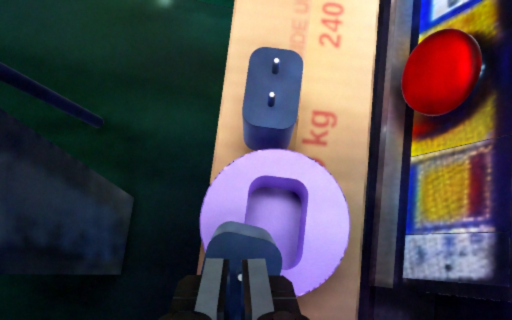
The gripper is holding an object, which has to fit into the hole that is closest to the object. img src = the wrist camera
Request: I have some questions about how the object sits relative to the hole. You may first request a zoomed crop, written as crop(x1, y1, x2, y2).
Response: crop(130, 80, 370, 320)
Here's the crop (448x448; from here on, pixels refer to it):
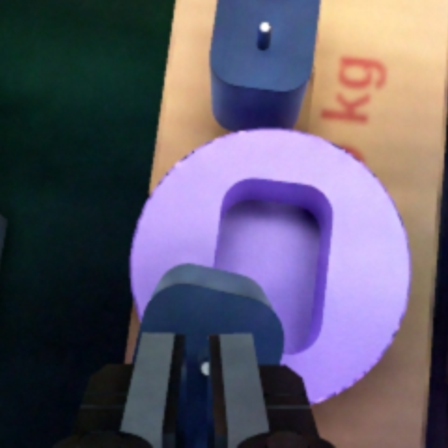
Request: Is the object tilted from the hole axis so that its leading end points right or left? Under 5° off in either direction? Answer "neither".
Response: neither
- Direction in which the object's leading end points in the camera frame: [-0.03, 0.04, 1.00]
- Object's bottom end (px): [199, 353]
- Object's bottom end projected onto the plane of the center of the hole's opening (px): [199, 353]
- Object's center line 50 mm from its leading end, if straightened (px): [192, 350]
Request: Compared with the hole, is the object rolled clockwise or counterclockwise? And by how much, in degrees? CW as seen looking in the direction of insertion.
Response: Clockwise, 5.8°
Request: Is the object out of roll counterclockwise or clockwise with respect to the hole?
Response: Clockwise
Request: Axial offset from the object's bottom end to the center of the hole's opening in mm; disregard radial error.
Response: Hard to tell from nearly end-on: roughly 0 to 14 mm. A side view would help.
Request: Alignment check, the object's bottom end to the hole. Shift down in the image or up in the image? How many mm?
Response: Up, 19 mm
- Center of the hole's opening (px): [271, 264]
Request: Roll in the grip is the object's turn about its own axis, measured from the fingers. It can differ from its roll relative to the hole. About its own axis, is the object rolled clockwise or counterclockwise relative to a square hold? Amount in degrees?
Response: Clockwise, 12.7°
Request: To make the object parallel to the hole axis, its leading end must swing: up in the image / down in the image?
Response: Down
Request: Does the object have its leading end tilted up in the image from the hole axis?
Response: Yes
